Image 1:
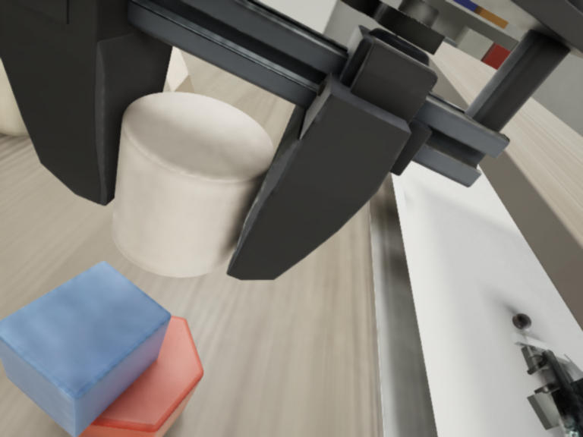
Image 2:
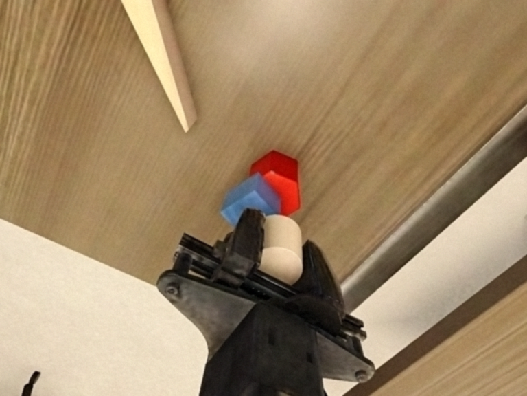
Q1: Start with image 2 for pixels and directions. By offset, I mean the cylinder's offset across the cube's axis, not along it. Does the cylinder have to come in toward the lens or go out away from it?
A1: out
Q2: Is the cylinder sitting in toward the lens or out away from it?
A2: in
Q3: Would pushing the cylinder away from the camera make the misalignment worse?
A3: No
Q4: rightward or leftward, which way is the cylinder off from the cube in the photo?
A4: rightward
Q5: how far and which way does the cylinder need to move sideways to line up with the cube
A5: 18 mm left
